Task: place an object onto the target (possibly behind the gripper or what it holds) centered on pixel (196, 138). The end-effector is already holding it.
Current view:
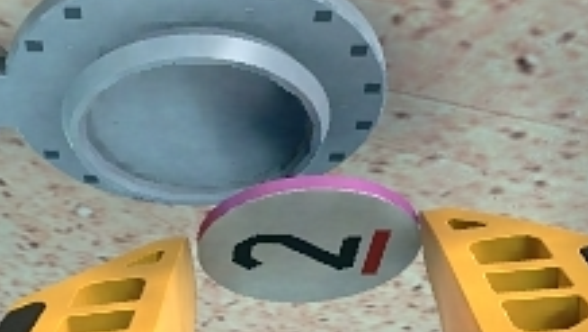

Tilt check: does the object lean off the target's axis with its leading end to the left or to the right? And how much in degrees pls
Left, 1 deg
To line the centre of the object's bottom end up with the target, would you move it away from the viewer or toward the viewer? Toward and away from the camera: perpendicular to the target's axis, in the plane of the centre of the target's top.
Toward
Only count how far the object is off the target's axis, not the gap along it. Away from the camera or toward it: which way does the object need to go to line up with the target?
toward
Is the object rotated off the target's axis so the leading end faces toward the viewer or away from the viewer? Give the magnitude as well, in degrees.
0 deg
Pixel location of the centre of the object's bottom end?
(307,235)
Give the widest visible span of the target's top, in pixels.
258 px
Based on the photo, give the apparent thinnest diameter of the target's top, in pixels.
150 px
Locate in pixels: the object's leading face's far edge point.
(305,287)
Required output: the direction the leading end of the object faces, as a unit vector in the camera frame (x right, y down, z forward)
[-0.03, -0.79, 0.62]
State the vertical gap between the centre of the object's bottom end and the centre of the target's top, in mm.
16.5 mm
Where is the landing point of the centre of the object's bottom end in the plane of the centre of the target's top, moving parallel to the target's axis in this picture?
(302,160)
